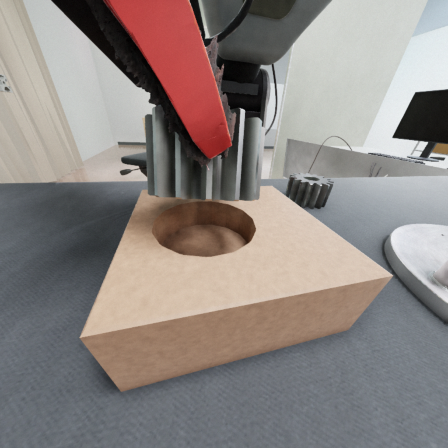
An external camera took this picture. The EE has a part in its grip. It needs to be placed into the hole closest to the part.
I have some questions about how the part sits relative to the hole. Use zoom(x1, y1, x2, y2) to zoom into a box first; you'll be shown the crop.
zoom(100, 90, 270, 260)
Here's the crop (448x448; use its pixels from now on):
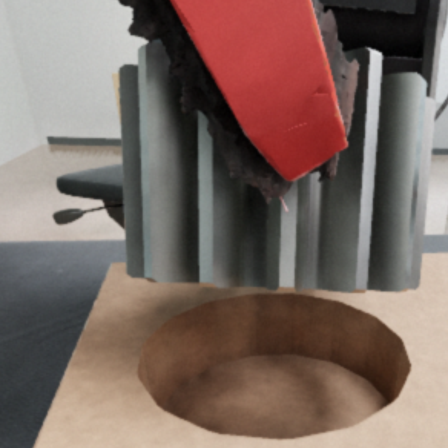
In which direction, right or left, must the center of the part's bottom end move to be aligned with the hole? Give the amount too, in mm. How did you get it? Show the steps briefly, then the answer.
Leading end at (278, 281), hole at (278, 348)
Gap along the axis ≈ 12.2 mm
Pushed straight in, it lands at (278, 349)
Its miss has a component of 0.2 px left
Scale that way ≈ 5.99 px/mm
Offset = 0.2 / 5.99 = 0.0 mm
Final answer: 0.0 mm
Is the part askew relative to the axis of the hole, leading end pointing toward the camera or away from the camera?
Toward
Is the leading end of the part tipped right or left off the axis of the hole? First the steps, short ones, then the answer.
Leading end at (278, 281)
10 mm back along its center line: (280, 213)
If it were straight, that would be at (278, 215)
The difference has a component of 1.9 px right
At about 6.92 px/mm, that's 1.9 / 6.92 = 0.3 mm
Its upper end leans asin(0.3 / 10) = 2° that way, so its leading end points left
Final answer: Left
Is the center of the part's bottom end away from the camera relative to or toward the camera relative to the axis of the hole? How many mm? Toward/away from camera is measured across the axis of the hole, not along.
Toward, 0.3 mm
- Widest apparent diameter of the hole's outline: 273 px
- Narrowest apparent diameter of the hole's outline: 145 px
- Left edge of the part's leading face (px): (133, 274)
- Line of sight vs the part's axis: 87 deg
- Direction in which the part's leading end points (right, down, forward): [-0.05, 0.98, 0.20]
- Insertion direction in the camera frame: [-0.06, 0.85, 0.53]
